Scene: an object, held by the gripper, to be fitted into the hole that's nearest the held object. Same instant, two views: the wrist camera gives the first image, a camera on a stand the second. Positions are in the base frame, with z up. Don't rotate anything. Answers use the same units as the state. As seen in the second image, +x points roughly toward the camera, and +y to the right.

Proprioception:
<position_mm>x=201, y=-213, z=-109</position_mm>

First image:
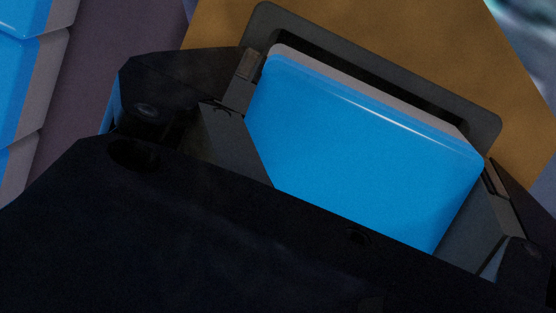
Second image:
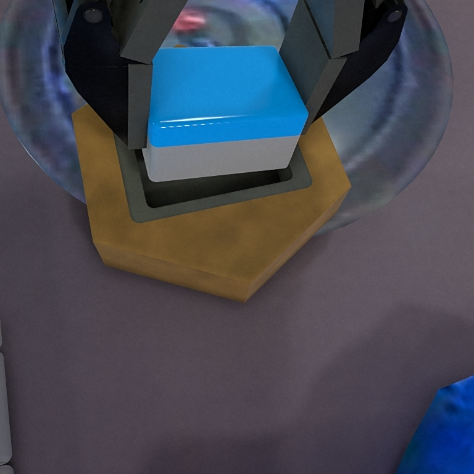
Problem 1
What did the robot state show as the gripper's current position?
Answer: x=201, y=-213, z=-109
